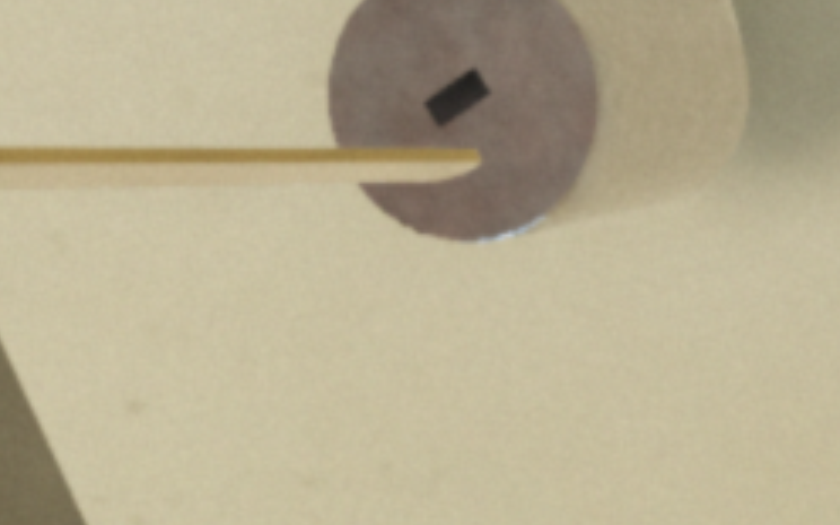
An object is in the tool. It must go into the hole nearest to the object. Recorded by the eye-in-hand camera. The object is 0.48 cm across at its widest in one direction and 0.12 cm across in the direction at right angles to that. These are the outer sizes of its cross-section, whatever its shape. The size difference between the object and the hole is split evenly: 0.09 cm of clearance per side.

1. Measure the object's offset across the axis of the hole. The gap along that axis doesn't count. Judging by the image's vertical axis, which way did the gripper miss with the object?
Down
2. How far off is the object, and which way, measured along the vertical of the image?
6 mm toward the bottom
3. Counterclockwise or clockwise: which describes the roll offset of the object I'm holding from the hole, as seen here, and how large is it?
Clockwise, 8°.
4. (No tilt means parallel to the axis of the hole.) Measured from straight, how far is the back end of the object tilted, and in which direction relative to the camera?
2°, away from the camera
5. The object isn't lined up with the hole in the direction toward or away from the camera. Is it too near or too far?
Too near
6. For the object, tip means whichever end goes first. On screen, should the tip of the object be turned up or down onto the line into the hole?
up
